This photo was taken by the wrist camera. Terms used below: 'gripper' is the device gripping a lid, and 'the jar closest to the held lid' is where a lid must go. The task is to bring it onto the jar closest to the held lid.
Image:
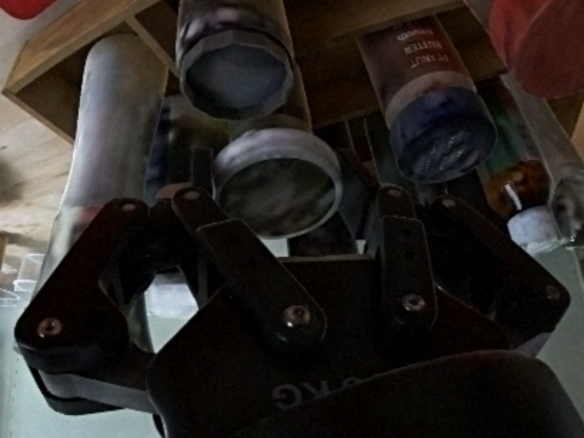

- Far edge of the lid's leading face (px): (275, 220)
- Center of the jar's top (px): (236, 85)
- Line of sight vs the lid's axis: 47°
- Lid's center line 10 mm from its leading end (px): (277, 197)
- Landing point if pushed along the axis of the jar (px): (267, 112)
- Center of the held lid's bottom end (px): (274, 179)
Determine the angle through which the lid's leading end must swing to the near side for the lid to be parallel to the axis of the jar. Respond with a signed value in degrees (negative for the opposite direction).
11
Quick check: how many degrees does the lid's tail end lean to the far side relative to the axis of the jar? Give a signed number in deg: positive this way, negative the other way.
-11
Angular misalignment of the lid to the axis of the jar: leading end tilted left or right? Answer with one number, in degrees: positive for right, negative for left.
-2
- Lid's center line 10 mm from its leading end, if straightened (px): (276, 200)
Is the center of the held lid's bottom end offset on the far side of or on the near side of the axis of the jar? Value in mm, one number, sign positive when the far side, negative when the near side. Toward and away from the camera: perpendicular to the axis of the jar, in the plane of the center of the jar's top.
19
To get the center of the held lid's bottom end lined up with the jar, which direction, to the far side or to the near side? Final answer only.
Near side
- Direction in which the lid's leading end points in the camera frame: [0.01, -0.77, 0.64]
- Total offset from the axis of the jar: 22 mm
